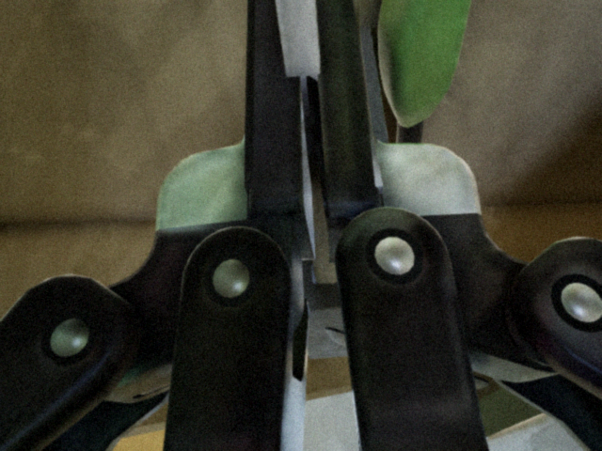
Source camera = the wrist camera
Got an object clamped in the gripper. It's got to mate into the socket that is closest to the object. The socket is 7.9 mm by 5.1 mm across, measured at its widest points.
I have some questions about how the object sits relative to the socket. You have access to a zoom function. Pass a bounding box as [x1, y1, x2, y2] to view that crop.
[270, 180, 420, 330]
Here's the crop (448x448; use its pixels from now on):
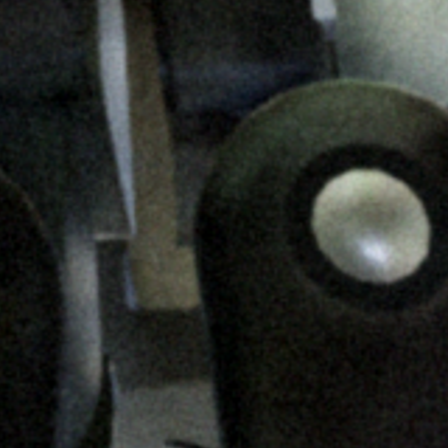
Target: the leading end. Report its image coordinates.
(168,301)
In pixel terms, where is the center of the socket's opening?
(177,272)
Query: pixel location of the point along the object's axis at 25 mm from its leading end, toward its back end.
(146,88)
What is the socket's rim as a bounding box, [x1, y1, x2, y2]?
[122, 237, 232, 309]
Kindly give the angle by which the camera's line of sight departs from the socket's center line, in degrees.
23.7°
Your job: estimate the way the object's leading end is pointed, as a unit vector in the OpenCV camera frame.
[0.09, 0.59, 0.80]
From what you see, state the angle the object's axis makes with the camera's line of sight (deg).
30.4°
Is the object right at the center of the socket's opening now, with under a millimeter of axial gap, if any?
no
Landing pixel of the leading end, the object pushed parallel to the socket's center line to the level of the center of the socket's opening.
(171,317)
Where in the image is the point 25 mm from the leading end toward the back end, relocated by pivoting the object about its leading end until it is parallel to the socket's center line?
(137,136)
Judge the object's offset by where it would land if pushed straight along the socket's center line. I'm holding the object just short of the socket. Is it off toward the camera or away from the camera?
It's off toward the camera.
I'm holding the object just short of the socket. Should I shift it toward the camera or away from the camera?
I should shift it away from the camera.
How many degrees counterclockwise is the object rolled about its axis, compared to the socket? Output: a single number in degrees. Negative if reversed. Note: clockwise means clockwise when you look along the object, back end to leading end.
-4.7
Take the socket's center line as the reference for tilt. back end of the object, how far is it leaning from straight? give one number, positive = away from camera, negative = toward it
+7.5°
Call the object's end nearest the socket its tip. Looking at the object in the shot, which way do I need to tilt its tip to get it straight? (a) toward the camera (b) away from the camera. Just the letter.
b
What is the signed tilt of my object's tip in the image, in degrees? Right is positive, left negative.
-2.4°
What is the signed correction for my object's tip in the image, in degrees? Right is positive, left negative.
2.4°
